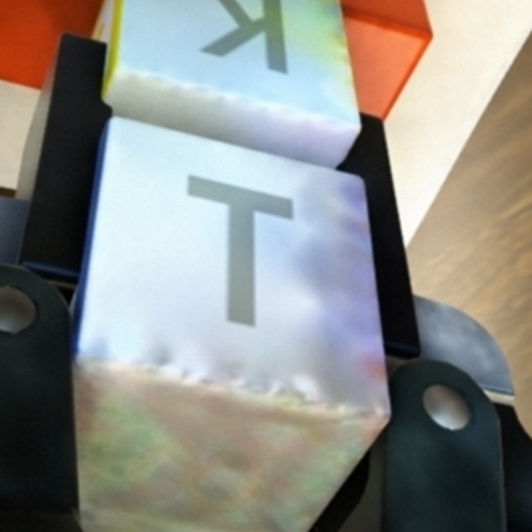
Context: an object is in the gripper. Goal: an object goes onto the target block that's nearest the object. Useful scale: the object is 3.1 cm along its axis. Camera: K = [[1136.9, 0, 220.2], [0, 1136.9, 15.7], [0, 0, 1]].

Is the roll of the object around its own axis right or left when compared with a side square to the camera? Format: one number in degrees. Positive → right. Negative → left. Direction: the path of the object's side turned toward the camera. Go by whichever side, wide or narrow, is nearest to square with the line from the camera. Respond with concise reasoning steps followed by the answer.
Across its leading end, its midline runs from (75, 200) to (317, 259)
Square to the camera, that would run from (71, 226) to (325, 235)
So it's rolled about 16° right
So: 16
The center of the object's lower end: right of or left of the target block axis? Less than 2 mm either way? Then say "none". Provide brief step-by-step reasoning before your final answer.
Leading end at (199, 230), target block at (201, 186)
Gap along the axis ≈ 4.9 mm
Pushed straight on, it lands at (199, 200)
Its miss has a component of 2.3 px left
Scale that way ≈ 8.41 px/mm
Offset = 2.3 / 8.41 = 0.3 mm
So: none
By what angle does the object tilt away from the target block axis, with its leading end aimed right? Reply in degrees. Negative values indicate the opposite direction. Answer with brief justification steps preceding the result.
Leading end at (199, 230)
30 mm back along its center line: (190, 467)
If it were straight, that would be at (195, 467)
The difference has a component of 5.5 px left
At about 10.53 px/mm, that's 5.5 / 10.53 = 0.5 mm
Its back end leans asin(0.5 / 30) = 1° that way, so its leading end points right
So: 1
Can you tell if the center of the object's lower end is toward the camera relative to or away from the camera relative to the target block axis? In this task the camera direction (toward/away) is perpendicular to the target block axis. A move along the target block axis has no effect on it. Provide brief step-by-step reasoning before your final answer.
Leading end at (199, 230), target block at (201, 186)
Gap along the axis ≈ 4.9 mm
Pushed straight on, it lands at (199, 200)
Its miss has a component of 13.4 px away from the camera
Scale that way ≈ 5.95 px/mm
Offset = 13.4 / 5.95 = 2.3 mm
So: Away
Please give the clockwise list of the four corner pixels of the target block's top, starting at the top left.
(114, 64), (366, 128), (275, 290), (50, 240)
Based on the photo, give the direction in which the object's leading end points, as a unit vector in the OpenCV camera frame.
[0.01, -0.60, 0.80]
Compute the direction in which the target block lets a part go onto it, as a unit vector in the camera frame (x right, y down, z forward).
[0.00, -0.60, 0.80]
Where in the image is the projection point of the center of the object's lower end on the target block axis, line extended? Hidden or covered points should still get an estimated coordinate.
(201, 217)
